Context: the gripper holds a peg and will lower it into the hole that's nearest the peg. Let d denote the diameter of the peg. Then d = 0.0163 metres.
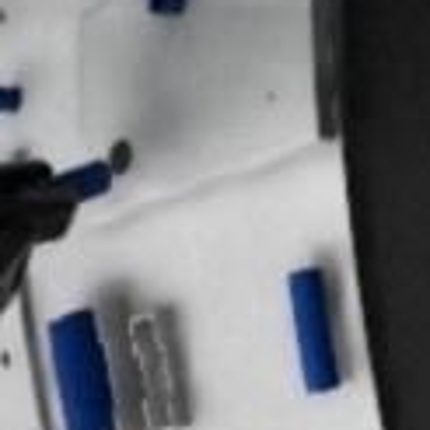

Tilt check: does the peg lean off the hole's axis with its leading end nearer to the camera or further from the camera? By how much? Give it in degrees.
Hard to tell from this view: somewhere between 31° nearer and 3° further. A closer look or another angle would help.
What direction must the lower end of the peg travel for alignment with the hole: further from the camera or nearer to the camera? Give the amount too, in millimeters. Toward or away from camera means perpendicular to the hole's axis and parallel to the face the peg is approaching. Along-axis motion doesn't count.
Hard to tell from this view: probably between 6.0 mm nearer and 6.0 mm further. A closer look or another angle would help.
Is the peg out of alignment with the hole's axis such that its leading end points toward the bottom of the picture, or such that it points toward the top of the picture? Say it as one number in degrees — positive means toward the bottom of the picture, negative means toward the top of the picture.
-15
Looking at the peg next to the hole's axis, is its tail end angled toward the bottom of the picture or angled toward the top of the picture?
down
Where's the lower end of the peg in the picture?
[101, 176]
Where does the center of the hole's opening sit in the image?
[119, 157]
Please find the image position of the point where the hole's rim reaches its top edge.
[122, 138]
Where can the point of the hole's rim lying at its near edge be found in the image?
[131, 157]
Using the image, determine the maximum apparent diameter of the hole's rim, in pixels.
37 px
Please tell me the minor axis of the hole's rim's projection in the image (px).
22 px
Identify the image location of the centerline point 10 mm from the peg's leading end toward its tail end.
[86, 182]
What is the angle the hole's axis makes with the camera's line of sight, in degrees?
48°
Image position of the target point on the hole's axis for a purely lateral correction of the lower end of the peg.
[106, 157]
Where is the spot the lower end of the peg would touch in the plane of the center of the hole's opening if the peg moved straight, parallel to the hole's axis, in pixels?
[115, 176]
